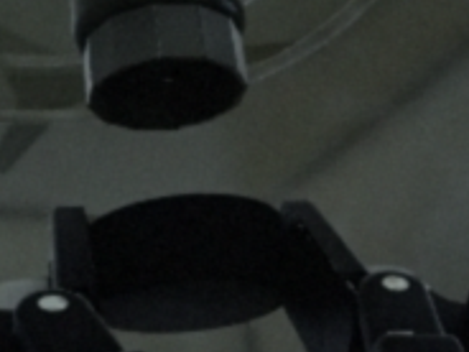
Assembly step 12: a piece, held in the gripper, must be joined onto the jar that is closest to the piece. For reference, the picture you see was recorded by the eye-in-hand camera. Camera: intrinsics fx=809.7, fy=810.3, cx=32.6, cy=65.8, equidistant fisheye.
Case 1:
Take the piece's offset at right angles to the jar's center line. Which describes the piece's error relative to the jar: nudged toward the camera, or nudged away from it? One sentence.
It's nudged toward the camera.

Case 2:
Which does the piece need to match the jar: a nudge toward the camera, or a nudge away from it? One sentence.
It needs a nudge away from the camera.

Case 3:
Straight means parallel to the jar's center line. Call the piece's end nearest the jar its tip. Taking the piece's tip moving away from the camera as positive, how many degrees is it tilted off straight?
3°

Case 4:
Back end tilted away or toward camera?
toward

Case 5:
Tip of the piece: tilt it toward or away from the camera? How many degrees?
Toward, 3°
